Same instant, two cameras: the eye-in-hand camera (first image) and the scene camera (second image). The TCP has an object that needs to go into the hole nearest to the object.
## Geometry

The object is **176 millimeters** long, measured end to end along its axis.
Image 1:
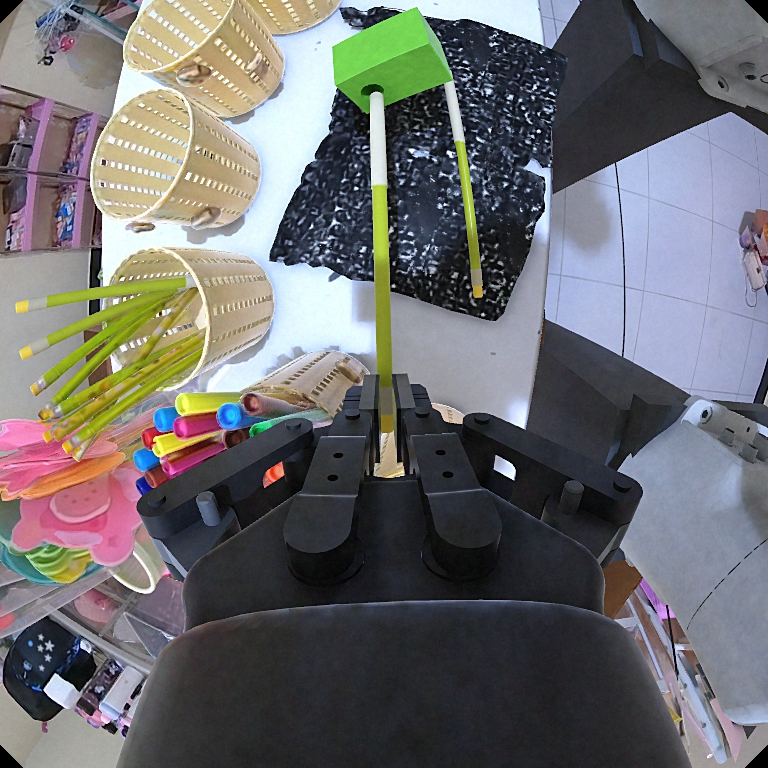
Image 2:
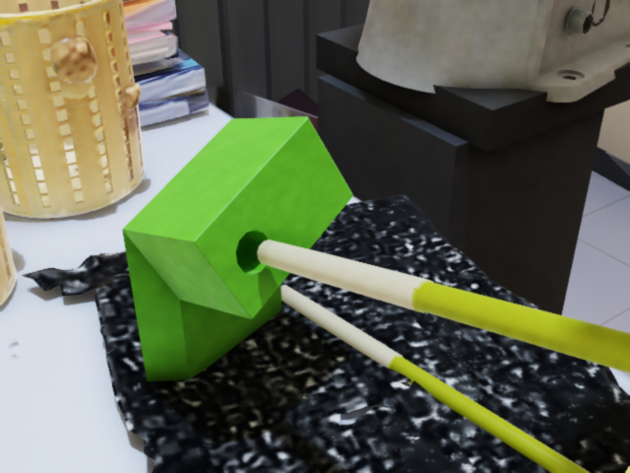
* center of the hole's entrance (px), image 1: (372, 91)
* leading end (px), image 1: (376, 94)
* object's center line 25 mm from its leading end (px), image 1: (377, 127)
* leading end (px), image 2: (264, 251)
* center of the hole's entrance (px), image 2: (253, 252)
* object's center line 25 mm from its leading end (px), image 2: (319, 266)
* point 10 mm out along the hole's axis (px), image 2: (275, 256)
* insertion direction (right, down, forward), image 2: [-0.68, -0.09, 0.73]
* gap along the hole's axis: 0.0026 m
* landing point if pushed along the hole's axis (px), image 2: (259, 250)
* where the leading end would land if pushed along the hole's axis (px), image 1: (376, 91)
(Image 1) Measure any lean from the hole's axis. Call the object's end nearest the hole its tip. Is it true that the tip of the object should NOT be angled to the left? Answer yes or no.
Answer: no
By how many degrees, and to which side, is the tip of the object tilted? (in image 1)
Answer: 5° to the right
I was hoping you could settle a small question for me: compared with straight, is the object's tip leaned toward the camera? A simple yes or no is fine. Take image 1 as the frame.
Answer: Yes
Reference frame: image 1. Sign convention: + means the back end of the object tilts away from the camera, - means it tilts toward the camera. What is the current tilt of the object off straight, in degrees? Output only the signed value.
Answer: +2
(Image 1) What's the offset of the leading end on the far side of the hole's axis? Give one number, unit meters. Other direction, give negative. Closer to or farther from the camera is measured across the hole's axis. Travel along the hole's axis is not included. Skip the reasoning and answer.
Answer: +0.0002
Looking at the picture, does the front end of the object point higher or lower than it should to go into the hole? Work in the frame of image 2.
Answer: higher
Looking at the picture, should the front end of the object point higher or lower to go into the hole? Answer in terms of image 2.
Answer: lower
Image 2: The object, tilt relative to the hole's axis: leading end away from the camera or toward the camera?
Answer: away
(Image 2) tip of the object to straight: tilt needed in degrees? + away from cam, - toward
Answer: -3°
